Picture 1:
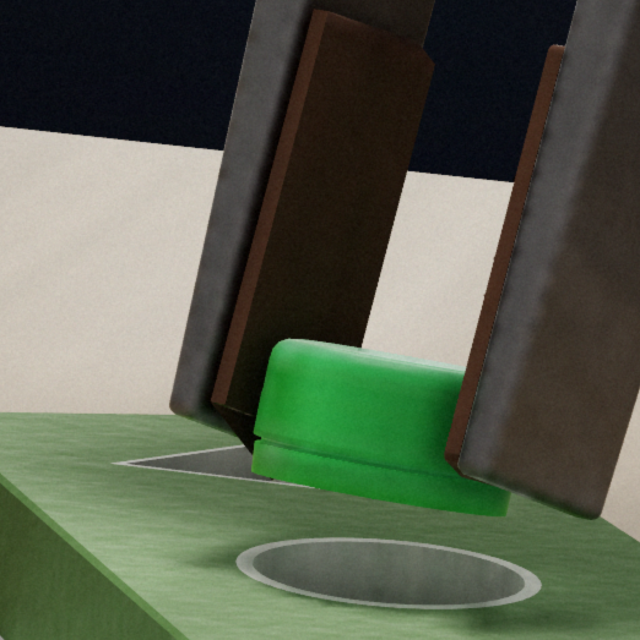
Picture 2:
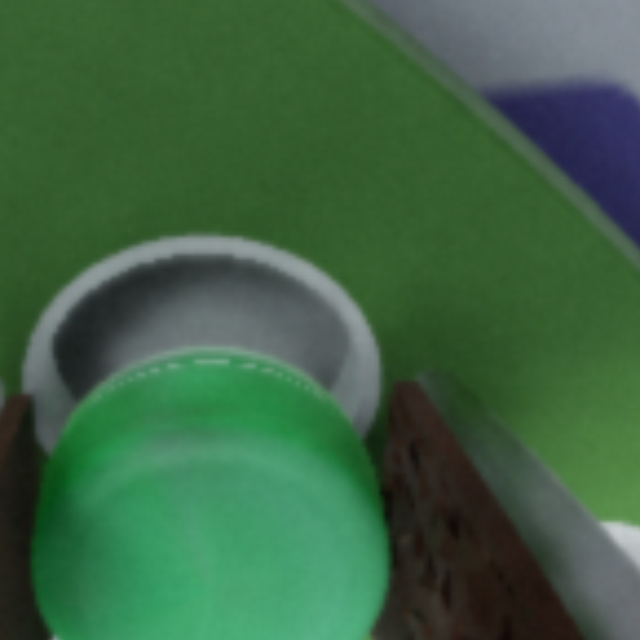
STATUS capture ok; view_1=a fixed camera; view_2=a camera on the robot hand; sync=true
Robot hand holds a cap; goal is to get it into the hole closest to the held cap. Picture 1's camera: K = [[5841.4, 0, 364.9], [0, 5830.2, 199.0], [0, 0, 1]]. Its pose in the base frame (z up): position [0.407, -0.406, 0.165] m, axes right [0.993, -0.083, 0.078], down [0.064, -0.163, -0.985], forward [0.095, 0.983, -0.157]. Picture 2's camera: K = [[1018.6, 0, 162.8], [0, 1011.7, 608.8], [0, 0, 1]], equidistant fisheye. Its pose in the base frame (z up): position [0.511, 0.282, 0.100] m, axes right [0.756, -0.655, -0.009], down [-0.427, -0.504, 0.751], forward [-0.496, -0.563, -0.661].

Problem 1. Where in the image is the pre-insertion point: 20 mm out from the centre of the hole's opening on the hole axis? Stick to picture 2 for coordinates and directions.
(206, 538)

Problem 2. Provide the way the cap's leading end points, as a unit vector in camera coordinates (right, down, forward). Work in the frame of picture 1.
[-0.17, 0.98, 0.00]

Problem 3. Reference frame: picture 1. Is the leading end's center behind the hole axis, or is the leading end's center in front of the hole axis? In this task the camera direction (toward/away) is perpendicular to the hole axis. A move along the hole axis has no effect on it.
in front

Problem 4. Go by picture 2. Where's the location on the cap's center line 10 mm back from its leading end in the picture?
(210, 552)

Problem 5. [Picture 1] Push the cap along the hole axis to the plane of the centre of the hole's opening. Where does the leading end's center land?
(371, 578)

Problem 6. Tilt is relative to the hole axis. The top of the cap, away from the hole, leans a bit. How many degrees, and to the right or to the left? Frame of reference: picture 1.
5.4° to the right

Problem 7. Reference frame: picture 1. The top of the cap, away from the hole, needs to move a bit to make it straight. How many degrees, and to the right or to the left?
5.4° to the left

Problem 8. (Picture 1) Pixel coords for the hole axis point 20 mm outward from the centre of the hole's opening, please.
(402, 399)

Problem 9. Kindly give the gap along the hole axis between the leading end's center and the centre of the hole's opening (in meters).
0.0098

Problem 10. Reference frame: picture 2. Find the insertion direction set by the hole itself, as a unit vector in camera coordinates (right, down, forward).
[0.01, -0.75, 0.66]

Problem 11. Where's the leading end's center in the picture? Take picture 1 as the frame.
(378, 493)

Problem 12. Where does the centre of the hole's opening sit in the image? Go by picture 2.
(202, 393)

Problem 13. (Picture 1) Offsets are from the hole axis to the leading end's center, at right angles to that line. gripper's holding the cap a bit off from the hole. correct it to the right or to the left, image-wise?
to the right

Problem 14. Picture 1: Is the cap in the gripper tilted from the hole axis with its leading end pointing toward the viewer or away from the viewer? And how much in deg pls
9.1 degrees toward

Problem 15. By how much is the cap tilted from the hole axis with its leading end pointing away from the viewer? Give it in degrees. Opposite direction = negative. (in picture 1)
-9.1

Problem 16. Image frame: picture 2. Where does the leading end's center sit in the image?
(208, 490)

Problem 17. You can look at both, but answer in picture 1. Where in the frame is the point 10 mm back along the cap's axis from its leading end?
(394, 405)

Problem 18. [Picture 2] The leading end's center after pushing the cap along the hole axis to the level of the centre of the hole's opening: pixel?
(206, 425)

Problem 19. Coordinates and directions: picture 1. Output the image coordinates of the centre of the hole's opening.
(388, 572)
